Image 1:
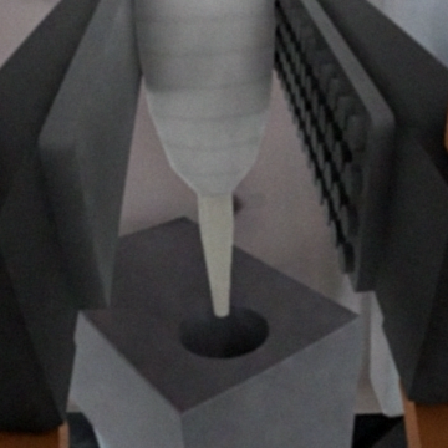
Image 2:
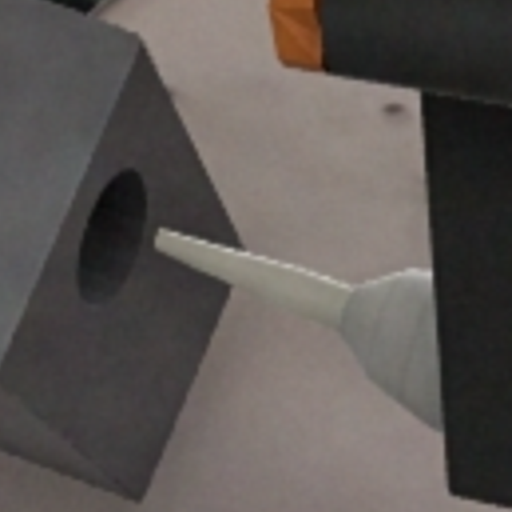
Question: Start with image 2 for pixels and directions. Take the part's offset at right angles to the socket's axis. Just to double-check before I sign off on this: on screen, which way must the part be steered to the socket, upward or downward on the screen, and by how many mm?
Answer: Downward, 2.4 mm
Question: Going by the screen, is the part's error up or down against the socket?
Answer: The error is up on the screen.
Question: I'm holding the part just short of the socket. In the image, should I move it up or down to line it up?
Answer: down
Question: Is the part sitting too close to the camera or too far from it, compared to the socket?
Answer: Too close
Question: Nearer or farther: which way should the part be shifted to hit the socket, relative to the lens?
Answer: Farther
